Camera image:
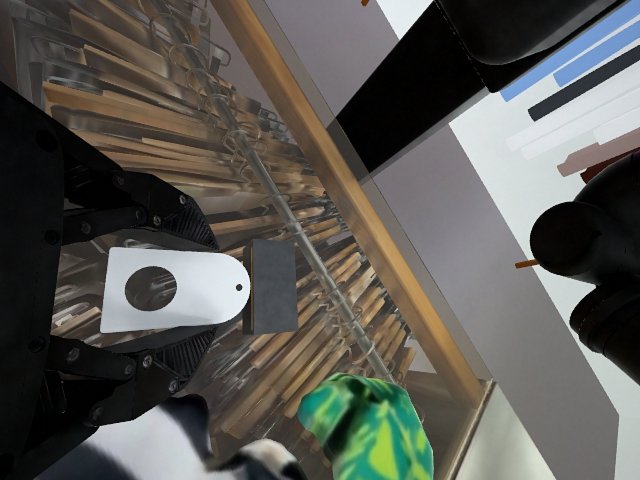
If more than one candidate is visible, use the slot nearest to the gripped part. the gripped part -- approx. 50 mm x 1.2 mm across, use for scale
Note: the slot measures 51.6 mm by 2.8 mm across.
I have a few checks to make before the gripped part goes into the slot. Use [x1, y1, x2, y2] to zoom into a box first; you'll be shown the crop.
[90, 190, 310, 410]
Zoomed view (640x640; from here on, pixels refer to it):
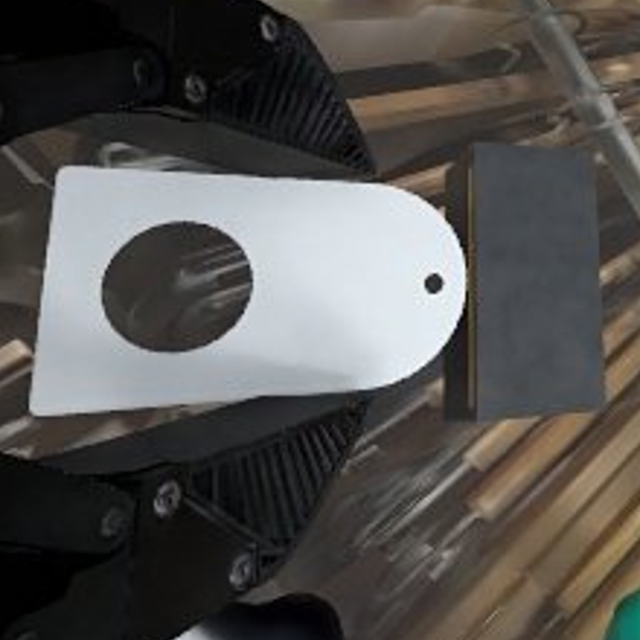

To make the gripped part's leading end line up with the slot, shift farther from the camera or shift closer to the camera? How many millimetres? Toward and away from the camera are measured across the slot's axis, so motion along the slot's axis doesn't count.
Can't tell exactly from this view: somewhere between 6 mm closer and 6 mm farther. I'd look again from closer, or from another side.

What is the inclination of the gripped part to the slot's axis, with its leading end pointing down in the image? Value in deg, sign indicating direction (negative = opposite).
0

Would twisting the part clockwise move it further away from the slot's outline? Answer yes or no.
Yes

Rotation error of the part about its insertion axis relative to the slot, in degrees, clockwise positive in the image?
+7

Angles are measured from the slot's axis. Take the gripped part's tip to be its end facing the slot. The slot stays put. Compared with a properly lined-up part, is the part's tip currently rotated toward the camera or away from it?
The tip is rotated 4° away from the camera.

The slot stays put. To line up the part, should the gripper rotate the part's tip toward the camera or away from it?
Rotate the tip 4° toward the camera.

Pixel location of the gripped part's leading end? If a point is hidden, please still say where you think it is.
[465, 283]

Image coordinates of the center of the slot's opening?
[470, 282]

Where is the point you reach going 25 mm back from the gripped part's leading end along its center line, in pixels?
[368, 284]

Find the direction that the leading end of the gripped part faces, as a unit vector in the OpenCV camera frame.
[0.82, 0.09, 0.56]

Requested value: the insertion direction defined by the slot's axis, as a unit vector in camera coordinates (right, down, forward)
[0.86, 0.08, 0.50]

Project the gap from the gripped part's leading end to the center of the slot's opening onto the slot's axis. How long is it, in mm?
2 mm

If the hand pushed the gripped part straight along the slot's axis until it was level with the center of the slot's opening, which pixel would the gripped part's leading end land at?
[474, 283]
